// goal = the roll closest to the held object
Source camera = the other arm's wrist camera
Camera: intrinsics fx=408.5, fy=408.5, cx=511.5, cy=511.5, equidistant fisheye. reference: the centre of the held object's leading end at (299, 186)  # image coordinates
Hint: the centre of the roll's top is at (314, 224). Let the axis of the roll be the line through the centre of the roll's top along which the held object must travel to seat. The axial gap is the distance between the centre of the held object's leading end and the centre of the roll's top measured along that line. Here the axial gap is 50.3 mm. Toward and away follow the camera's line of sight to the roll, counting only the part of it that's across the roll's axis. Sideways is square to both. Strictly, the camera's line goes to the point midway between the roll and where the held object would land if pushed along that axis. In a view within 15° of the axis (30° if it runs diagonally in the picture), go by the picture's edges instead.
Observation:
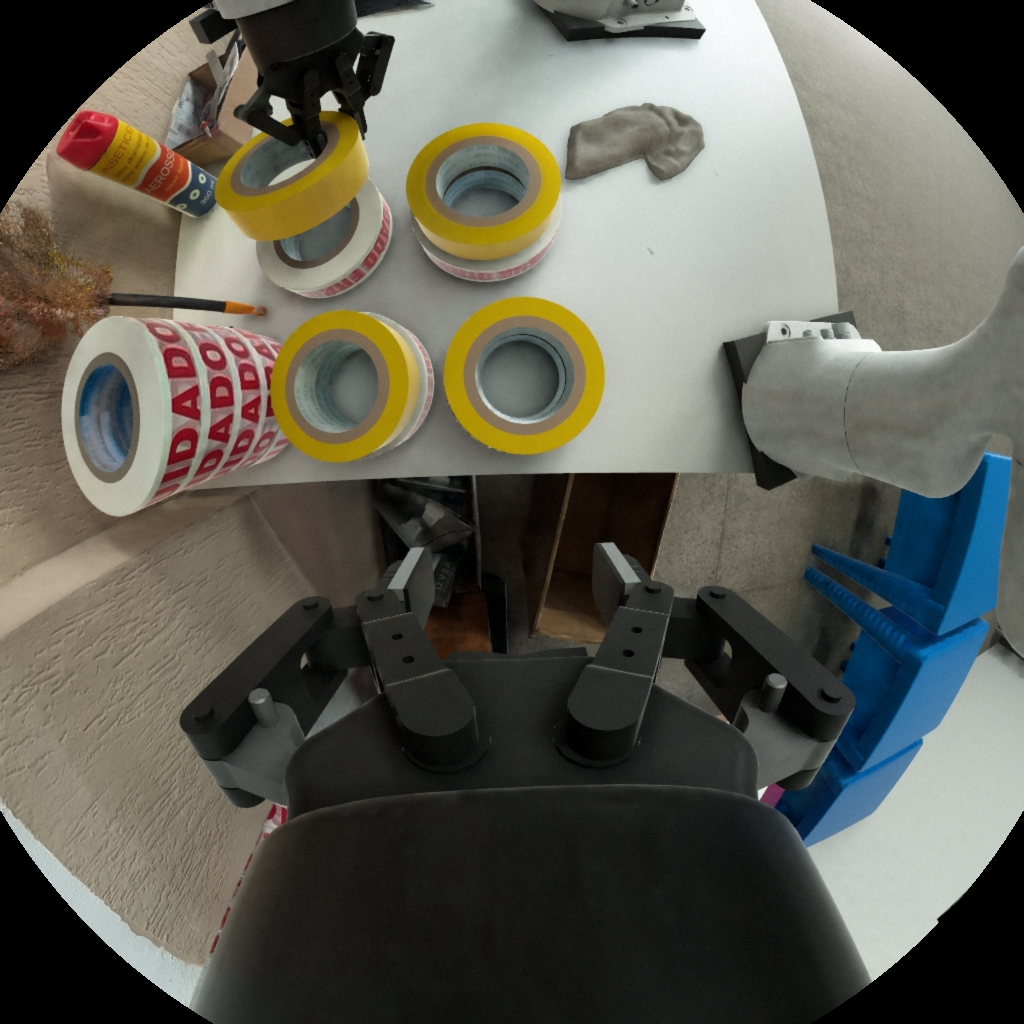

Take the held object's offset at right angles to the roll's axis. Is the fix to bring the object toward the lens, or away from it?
Toward the lens, 10.3 mm.
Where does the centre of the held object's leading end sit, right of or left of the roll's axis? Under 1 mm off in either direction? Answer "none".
Right
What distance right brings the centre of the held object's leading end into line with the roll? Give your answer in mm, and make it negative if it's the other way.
-17.9
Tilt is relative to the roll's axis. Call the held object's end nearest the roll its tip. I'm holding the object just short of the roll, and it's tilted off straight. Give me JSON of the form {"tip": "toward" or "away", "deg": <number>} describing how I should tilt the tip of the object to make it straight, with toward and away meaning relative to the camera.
{"tip": "away", "deg": 11.4}
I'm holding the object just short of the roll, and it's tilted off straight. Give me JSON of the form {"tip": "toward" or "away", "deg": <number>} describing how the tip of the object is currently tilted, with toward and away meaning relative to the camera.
{"tip": "toward", "deg": 11.4}
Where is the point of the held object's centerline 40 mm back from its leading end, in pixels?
(283, 156)
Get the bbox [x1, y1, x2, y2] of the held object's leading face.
[236, 142, 369, 240]
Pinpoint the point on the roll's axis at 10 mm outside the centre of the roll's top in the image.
(310, 221)
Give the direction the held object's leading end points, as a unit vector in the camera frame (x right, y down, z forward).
[-0.06, 0.02, 1.00]
